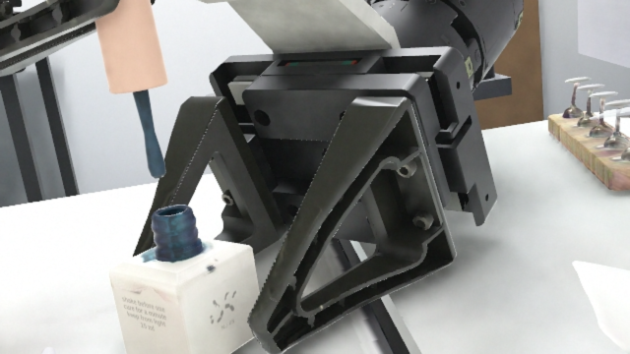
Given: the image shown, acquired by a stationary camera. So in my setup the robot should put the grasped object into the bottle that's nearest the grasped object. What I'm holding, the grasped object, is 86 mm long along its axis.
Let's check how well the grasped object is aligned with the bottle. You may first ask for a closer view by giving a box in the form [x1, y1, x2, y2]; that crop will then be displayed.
[90, 70, 280, 260]
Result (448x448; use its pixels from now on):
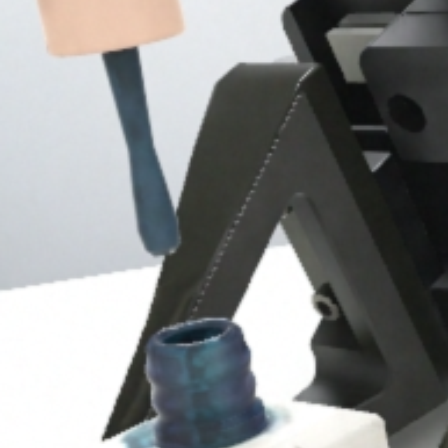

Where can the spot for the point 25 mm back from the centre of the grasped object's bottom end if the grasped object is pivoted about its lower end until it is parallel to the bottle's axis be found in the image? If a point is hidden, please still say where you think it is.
(122, 41)

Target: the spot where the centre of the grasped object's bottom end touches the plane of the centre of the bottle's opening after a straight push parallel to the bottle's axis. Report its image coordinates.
(179, 333)

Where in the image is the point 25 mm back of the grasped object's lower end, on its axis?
(117, 42)

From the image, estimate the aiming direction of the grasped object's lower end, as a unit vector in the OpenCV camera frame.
[0.15, 0.96, 0.25]

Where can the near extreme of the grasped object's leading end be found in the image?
(164, 258)

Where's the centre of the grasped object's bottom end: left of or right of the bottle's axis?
left

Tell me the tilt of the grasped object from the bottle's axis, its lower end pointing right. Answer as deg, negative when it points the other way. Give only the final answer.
1

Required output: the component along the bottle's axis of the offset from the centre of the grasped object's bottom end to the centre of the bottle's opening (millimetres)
9.8 mm

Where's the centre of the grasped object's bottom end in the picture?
(163, 253)

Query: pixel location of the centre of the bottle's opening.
(192, 332)

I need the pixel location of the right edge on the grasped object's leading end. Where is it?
(182, 250)
